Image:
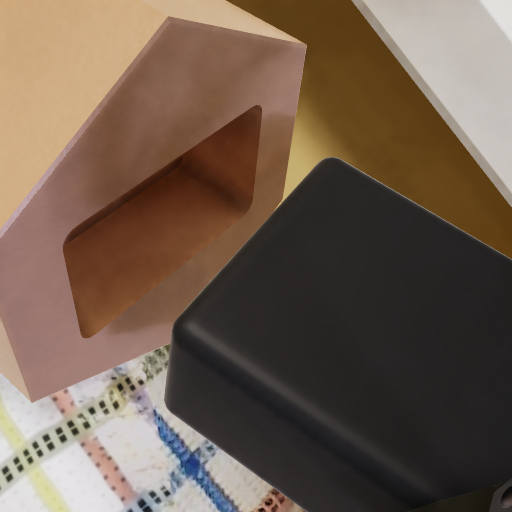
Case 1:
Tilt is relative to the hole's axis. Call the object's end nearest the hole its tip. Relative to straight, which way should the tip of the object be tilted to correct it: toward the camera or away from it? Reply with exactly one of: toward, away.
away

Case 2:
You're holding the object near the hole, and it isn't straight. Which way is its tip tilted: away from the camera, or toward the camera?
toward

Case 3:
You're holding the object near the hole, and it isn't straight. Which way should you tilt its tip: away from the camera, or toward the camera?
away

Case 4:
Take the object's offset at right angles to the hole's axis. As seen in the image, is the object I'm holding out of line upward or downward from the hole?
downward

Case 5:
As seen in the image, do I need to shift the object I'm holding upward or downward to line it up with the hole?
upward

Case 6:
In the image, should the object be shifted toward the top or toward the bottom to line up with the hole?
Toward the top
